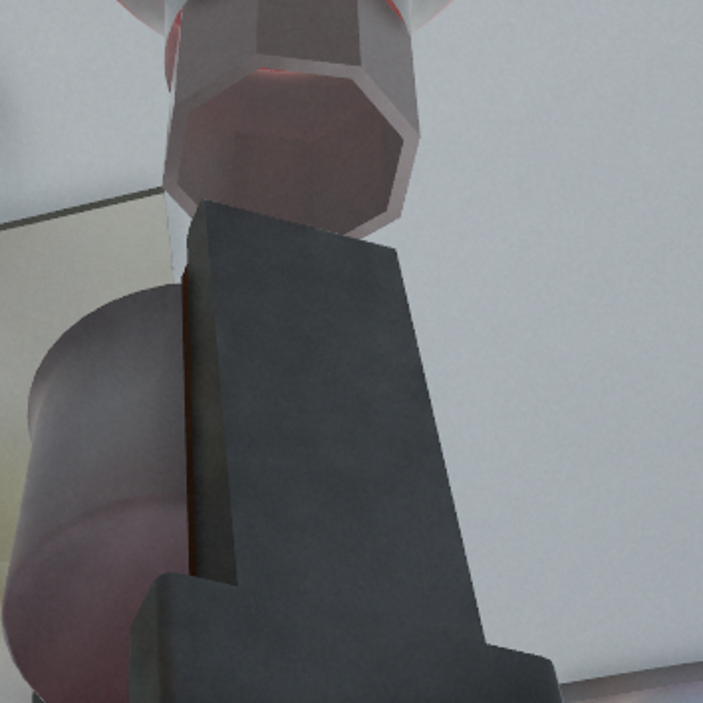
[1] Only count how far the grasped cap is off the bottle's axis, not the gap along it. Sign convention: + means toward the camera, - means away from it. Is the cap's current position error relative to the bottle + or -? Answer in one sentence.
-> The error is -.

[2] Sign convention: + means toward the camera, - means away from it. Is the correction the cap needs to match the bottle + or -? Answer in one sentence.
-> The correction is +.

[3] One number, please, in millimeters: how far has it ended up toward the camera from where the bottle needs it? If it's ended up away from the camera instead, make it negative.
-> -4 mm

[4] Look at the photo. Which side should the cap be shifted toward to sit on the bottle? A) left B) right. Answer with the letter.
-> B

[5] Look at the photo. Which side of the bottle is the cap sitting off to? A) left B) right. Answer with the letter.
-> A
